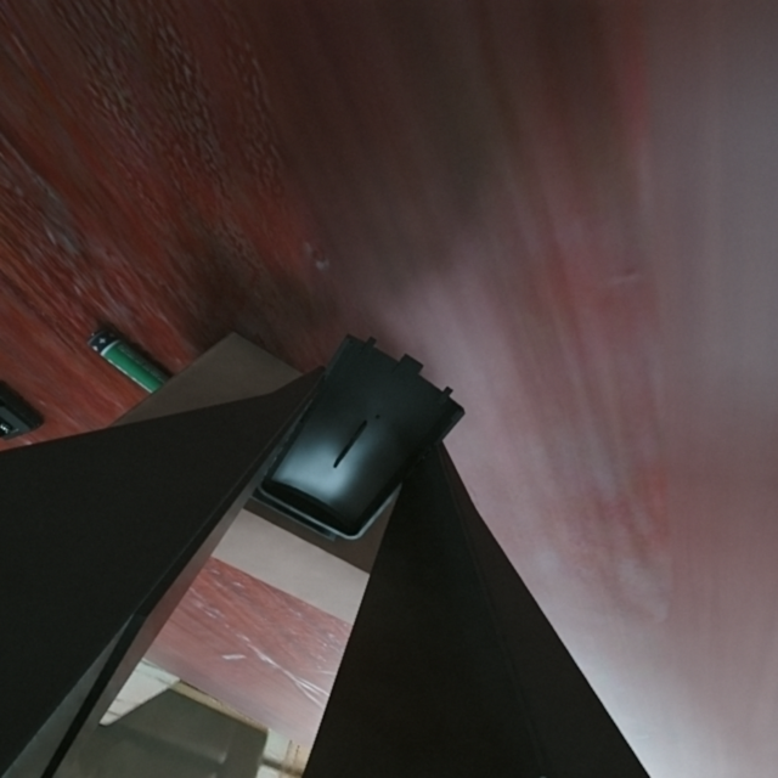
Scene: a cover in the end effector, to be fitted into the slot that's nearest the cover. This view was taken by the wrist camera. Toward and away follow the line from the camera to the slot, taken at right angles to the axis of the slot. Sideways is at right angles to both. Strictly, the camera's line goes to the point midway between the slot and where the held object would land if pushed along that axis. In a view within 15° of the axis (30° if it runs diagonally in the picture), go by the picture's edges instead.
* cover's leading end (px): (307, 509)
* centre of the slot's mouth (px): (282, 495)
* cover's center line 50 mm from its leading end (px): (394, 389)
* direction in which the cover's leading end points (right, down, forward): [-0.55, 0.76, 0.35]
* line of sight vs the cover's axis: 47°
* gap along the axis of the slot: 3.3 mm
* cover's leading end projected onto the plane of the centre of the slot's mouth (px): (303, 513)
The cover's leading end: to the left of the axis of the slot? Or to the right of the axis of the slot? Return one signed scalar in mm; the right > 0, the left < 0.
9.1
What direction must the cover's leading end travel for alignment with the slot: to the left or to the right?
left
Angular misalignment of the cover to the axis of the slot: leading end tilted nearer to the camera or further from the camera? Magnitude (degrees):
nearer, 14°
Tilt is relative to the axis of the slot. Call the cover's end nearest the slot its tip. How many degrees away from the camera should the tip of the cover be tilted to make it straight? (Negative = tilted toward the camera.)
14°
